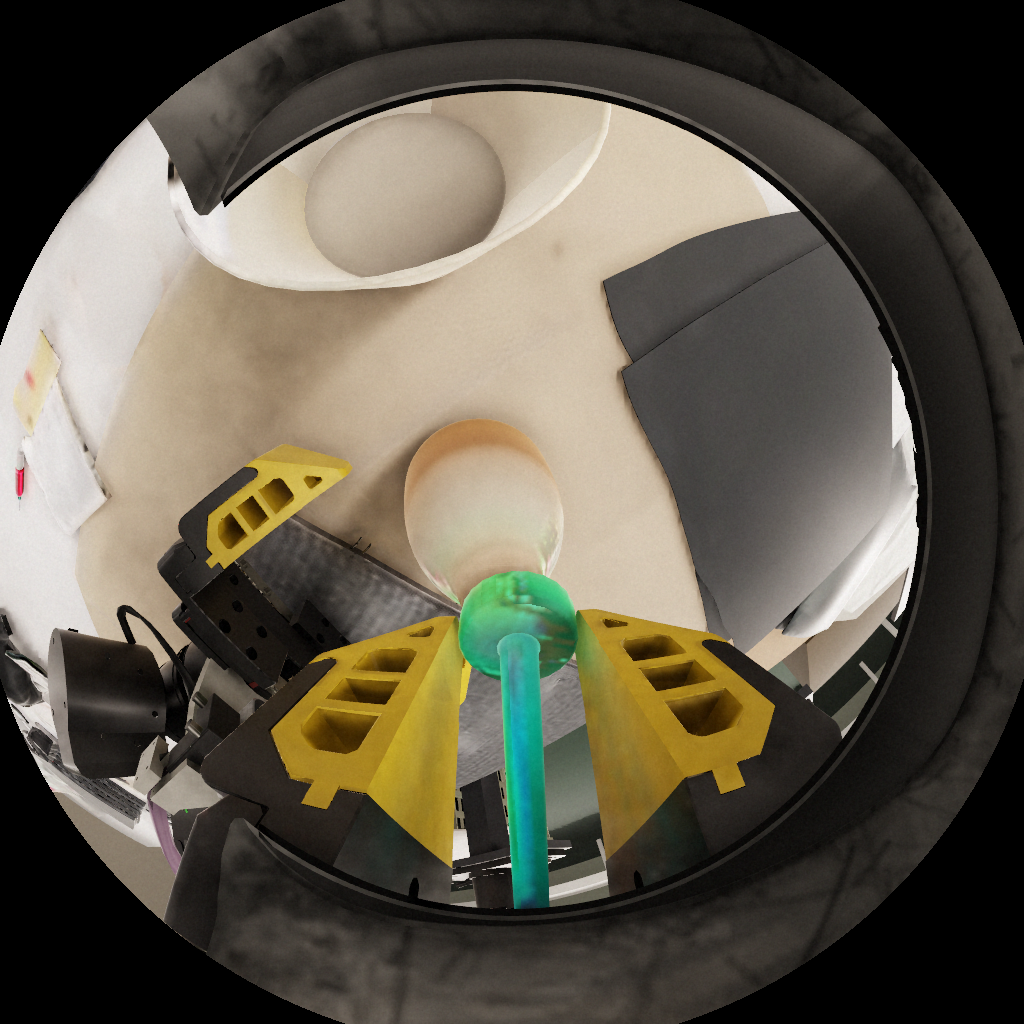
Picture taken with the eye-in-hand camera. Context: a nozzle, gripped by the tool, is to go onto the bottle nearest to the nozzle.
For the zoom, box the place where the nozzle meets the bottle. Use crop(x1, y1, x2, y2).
crop(390, 460, 820, 890)
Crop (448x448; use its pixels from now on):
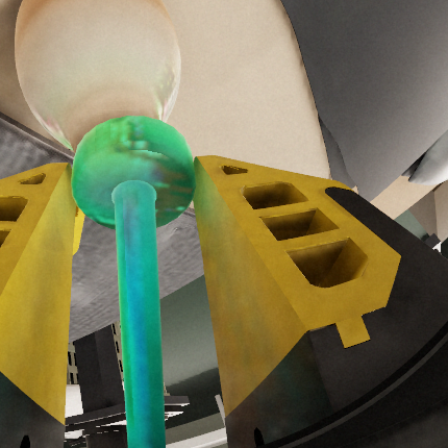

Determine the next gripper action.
Tilt the nozzle's rear end 8.8 deg to the right and 5.8 deg further from the camera, pivoting on its leading end. Move the nozzle 2.8 mm to the left and 2.4 mm nearer to the camera. Then slide it straight on.
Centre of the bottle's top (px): (118, 147)
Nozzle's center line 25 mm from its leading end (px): (135, 233)
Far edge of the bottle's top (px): (126, 177)
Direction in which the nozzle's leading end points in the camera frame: [0.00, -0.40, 0.92]
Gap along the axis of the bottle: 5.0 mm
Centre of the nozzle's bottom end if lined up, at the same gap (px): (121, 159)
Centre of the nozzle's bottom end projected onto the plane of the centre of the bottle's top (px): (129, 151)
